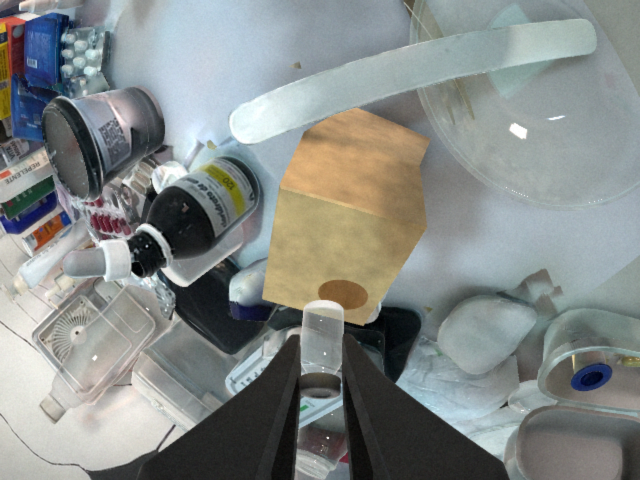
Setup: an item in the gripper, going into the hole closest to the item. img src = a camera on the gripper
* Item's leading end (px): [323, 311]
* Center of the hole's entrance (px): [342, 295]
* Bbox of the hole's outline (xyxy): [317, 279, 368, 309]
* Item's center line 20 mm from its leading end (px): [321, 357]
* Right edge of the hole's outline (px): [367, 299]
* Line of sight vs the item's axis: 57 deg
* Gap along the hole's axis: 11.9 mm
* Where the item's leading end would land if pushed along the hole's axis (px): [328, 287]
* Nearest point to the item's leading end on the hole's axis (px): [339, 319]
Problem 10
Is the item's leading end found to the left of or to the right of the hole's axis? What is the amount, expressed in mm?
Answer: 6.6 mm left
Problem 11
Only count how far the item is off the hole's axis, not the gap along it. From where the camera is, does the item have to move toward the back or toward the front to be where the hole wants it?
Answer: back
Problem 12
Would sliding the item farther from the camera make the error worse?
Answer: No
